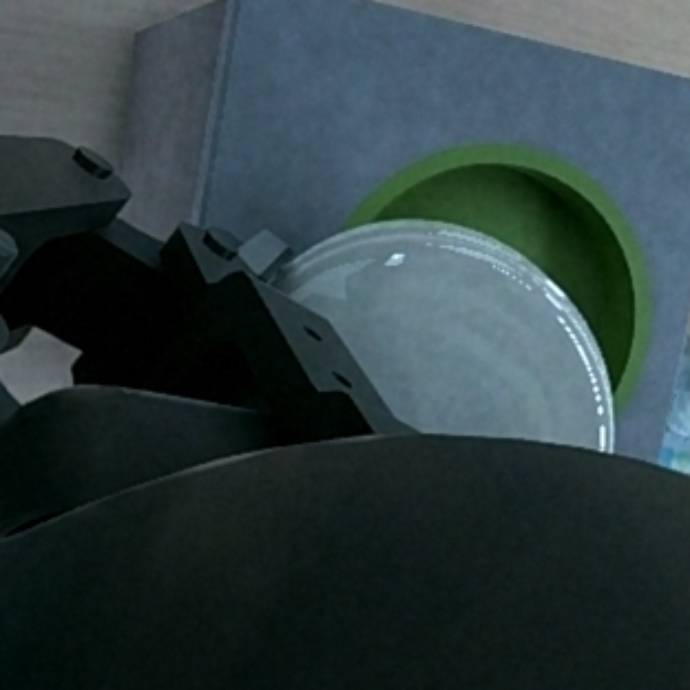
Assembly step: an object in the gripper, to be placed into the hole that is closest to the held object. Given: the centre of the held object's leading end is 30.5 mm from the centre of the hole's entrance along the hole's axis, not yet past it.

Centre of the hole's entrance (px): (489, 326)
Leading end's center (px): (411, 403)
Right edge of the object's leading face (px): (595, 402)
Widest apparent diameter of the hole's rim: 324 px
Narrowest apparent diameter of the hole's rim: 298 px
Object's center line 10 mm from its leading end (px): (411, 419)
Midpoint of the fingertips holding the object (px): (409, 407)
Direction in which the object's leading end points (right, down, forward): [-0.02, -0.13, 0.99]
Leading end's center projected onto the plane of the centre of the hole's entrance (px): (375, 364)
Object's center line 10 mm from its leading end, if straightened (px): (425, 419)
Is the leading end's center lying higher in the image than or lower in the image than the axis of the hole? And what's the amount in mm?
Lower, 7.1 mm
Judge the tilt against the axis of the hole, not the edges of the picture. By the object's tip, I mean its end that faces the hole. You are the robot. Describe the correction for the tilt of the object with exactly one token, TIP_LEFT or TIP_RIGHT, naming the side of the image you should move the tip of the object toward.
TIP_LEFT
